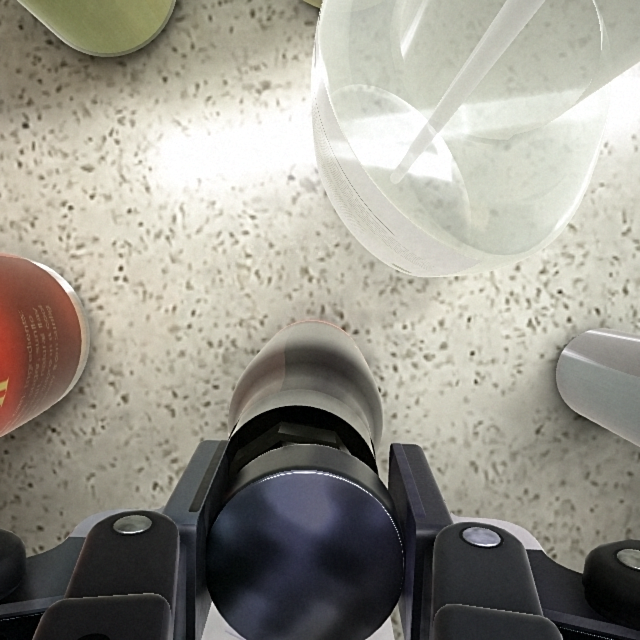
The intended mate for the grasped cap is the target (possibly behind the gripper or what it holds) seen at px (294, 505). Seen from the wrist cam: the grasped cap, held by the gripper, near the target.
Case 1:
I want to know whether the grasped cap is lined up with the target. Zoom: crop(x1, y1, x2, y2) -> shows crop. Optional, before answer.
crop(110, 340, 410, 640)
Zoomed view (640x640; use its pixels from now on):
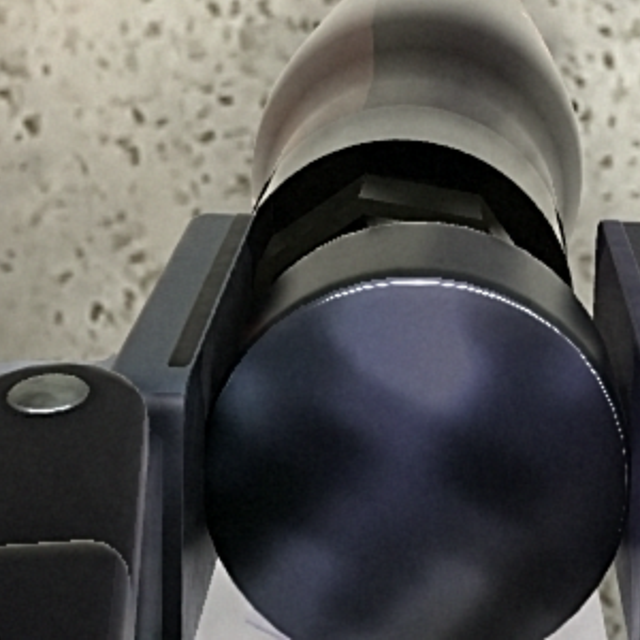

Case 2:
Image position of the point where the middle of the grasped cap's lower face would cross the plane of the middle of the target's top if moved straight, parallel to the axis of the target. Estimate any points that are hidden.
[421, 393]

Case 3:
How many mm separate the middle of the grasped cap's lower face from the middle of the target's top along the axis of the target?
2.9 mm

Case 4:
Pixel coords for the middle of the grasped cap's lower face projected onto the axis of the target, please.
[392, 365]

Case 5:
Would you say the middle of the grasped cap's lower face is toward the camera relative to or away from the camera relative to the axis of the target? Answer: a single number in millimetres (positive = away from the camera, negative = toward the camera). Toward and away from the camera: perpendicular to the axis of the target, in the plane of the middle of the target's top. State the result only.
3.3

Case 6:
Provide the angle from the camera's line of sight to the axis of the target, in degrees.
20.5

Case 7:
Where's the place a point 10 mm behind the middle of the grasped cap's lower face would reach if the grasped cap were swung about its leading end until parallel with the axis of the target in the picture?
[416, 459]

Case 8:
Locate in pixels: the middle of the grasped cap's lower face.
[420, 406]

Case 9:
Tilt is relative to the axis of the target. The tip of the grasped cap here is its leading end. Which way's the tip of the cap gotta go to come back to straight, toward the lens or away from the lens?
Away

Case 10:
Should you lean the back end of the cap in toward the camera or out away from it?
toward

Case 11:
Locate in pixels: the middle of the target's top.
[393, 352]

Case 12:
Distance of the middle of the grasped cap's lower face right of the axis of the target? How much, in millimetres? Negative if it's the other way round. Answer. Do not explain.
2.7

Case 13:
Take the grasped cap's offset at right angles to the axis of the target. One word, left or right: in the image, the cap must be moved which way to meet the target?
left

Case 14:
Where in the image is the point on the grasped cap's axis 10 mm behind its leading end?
[416, 467]
